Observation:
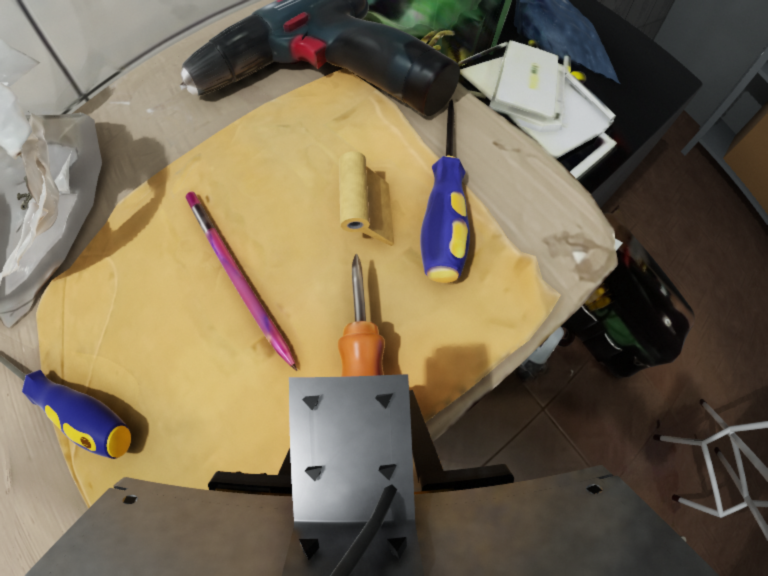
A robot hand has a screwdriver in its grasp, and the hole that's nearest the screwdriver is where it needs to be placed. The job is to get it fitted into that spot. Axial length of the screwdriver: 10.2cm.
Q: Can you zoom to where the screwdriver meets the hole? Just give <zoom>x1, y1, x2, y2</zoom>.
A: <zoom>300, 190, 410, 300</zoom>
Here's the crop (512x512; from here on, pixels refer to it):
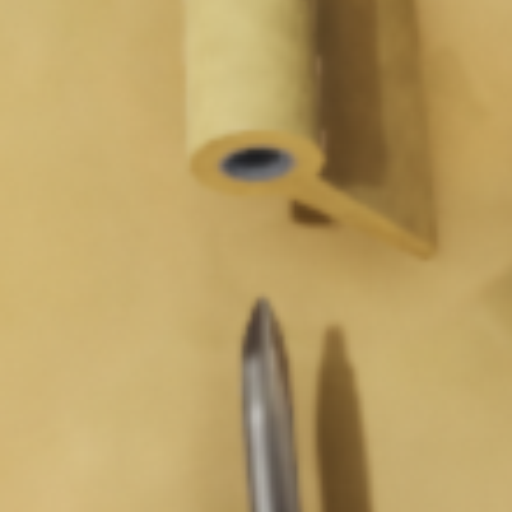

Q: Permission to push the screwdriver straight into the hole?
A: Not yet. Shift the screwdriver 8.9 mm toward the camera. Then push it straight in.

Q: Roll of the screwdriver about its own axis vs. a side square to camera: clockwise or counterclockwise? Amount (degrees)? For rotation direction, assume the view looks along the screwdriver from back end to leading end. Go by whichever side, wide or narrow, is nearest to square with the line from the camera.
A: Hard to tell from this view: probably between 3° clockwise and 40° counterclockwise. A closer look or another angle would help.
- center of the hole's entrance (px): [256, 164]
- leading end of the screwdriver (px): [262, 297]
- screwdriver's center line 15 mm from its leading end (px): [267, 418]
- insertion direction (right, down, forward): [-0.07, -0.94, 0.34]

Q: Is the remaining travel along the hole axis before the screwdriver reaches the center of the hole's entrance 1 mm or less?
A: no
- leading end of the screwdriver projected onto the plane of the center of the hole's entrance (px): [258, 200]
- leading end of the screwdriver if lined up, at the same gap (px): [261, 263]
